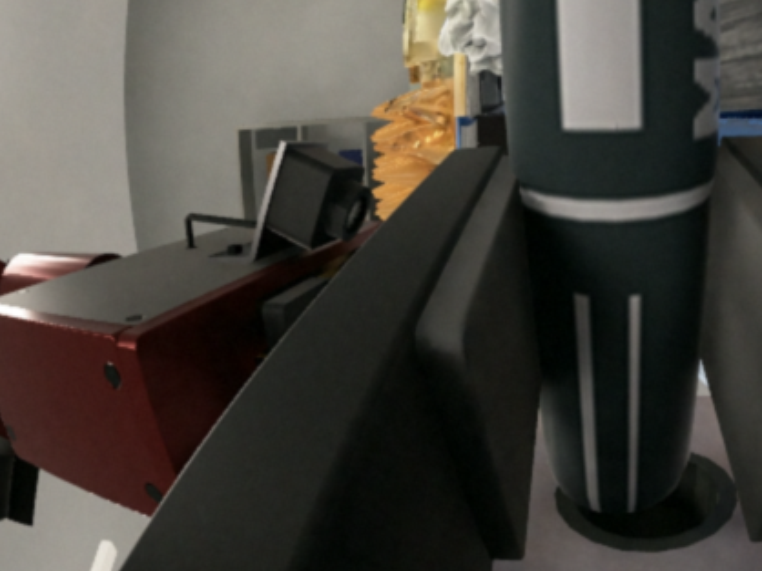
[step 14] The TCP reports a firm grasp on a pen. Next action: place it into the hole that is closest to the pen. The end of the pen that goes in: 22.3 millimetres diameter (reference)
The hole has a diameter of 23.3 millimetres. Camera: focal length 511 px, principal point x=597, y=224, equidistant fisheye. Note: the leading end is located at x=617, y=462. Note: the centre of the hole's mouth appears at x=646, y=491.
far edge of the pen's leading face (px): x=619, y=417
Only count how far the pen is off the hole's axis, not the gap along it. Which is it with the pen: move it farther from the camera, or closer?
Move it closer to the camera, 1.7 mm.
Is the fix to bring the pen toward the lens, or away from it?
Toward the lens, 1.7 mm.
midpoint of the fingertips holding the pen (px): x=617, y=247
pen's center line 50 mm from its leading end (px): x=612, y=150
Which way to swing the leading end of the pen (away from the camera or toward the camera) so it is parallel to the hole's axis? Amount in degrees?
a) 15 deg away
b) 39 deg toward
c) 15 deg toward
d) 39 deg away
c
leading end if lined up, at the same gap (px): x=646, y=468
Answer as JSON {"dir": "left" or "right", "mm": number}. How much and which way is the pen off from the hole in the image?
{"dir": "left", "mm": 4.6}
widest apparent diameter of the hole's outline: 146 px
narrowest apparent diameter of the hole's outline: 85 px
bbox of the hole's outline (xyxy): [573, 453, 719, 538]
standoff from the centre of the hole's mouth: 0.47 cm
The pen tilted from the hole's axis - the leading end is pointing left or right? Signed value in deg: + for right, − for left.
0
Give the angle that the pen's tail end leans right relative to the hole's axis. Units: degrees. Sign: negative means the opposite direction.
0
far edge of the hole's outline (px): x=645, y=453
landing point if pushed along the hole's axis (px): x=618, y=485
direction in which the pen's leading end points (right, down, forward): [0.03, 0.93, 0.37]
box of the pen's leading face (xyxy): [551, 418, 684, 514]
